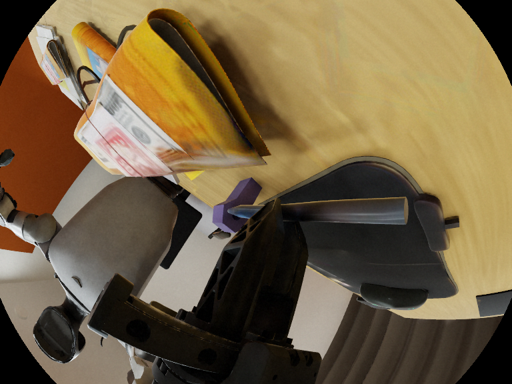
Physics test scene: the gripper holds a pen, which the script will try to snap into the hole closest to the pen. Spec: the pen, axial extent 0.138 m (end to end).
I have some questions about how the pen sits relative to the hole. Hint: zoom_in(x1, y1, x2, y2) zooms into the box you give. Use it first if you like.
zoom_in(180, 160, 280, 260)
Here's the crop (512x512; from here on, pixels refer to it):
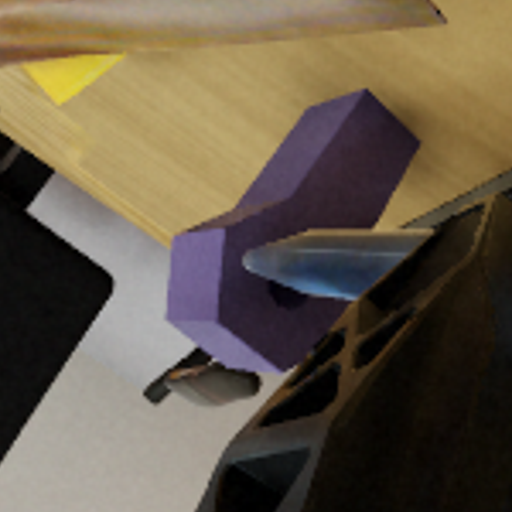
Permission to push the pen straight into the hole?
No. Swing the pen's rear end 3° up in the image, pivoting on its leading end. Move the pen 4 mm down in the image and 8 mm farther from the camera. Then push it straight in.
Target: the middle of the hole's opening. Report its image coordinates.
(290, 283)
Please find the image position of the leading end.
(253, 260)
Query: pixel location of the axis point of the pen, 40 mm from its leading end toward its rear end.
(380, 262)
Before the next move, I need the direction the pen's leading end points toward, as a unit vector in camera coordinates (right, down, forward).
[-0.55, 0.08, 0.83]
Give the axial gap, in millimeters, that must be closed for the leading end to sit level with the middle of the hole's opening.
2 mm
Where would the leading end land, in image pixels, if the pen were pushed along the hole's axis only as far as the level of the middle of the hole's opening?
(249, 260)
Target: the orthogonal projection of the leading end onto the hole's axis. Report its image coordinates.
(294, 283)
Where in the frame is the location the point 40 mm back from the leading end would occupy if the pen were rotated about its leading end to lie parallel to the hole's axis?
(387, 248)
